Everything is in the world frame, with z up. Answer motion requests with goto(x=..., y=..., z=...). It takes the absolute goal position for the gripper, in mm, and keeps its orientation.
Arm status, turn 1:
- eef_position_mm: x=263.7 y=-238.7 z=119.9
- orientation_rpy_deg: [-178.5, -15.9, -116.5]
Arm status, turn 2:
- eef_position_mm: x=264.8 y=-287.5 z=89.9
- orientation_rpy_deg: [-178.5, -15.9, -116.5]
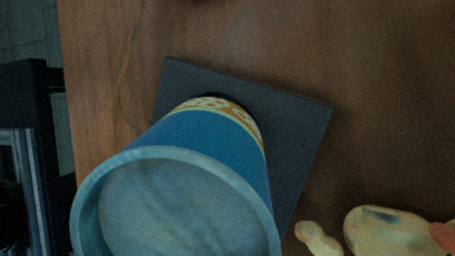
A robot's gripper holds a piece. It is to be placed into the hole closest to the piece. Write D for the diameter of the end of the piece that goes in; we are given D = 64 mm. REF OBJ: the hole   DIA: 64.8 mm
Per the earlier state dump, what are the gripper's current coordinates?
x=264.8 y=-287.5 z=89.9
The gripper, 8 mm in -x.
goto(x=256.8, y=-287.5, z=89.9)
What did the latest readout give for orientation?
[-178.5, -15.9, -116.5]
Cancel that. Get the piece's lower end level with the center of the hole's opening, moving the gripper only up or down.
goto(x=264.8, y=-287.5, z=80.1)
